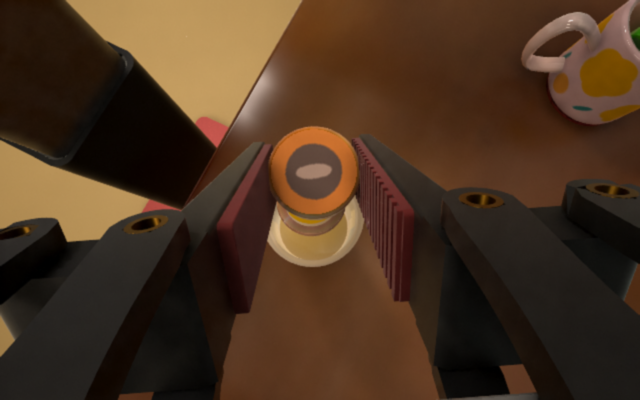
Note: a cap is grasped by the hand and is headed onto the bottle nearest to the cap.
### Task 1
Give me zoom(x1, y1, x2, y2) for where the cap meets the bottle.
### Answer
zoom(260, 120, 410, 270)
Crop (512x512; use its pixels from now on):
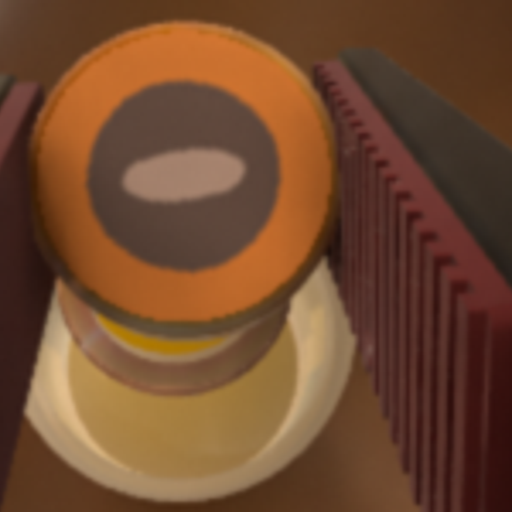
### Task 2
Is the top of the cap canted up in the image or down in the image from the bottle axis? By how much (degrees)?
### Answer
Down, 5°
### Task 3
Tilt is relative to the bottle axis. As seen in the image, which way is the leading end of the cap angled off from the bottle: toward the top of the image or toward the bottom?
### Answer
top
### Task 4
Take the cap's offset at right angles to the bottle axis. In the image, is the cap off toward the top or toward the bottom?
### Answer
Top
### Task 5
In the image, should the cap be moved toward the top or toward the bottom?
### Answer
Bottom
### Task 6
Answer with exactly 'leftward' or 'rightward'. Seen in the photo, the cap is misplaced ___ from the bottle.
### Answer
rightward
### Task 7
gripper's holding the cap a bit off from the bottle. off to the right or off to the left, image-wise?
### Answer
to the right
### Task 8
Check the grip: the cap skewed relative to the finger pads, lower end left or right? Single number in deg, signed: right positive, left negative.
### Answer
0
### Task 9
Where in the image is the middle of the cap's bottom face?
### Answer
(186, 197)
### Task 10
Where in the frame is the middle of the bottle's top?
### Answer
(175, 271)
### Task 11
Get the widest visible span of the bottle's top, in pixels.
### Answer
234 px
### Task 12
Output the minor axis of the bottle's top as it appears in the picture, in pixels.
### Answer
227 px
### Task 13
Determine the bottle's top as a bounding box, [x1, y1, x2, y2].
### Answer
[58, 159, 291, 387]
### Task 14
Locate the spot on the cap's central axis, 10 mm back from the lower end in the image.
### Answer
(184, 181)
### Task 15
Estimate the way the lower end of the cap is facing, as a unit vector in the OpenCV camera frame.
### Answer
[0.00, 0.09, 1.00]
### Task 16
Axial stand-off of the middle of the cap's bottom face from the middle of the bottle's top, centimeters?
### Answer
Hard to tell from nearly end-on: about 2.60 to 4.20 cm. A look from the side would help.
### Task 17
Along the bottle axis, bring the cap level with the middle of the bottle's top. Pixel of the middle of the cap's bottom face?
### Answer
(187, 255)
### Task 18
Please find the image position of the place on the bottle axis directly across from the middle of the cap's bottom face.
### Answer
(171, 216)
